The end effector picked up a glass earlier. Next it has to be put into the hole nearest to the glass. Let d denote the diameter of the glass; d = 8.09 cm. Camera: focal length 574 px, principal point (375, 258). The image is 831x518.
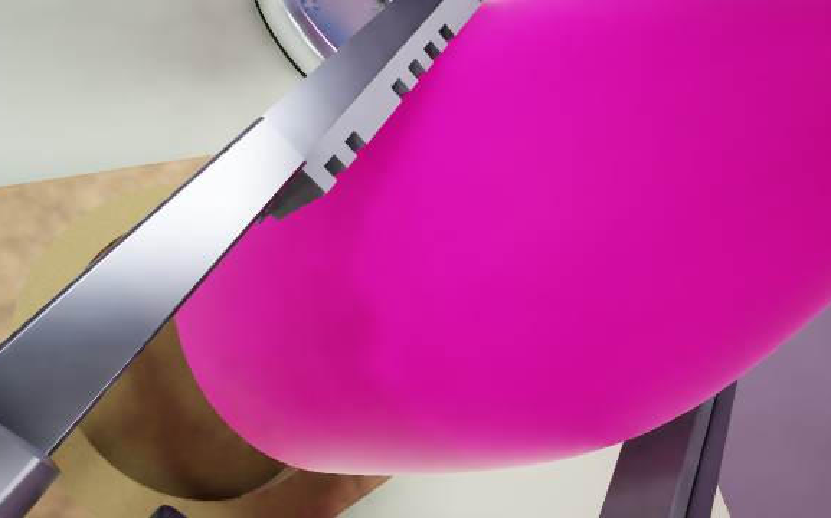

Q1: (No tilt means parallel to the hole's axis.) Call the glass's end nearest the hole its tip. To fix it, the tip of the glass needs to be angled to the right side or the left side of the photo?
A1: It needs to be angled to the right side.
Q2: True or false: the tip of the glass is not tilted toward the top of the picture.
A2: False
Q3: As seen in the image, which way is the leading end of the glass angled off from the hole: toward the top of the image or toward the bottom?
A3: top
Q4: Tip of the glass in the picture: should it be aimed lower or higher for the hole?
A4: lower
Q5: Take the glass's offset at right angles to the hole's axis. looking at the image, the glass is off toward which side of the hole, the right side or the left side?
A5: the right side
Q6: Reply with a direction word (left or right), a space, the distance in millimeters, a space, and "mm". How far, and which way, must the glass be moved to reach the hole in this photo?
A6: left 15.4 mm
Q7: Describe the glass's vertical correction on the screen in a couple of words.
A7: Move it down
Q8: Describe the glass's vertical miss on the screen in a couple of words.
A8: Too far up
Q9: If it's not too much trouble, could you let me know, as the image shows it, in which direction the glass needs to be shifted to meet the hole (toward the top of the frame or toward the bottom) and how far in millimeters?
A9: Toward the bottom of the frame, 3.4 mm
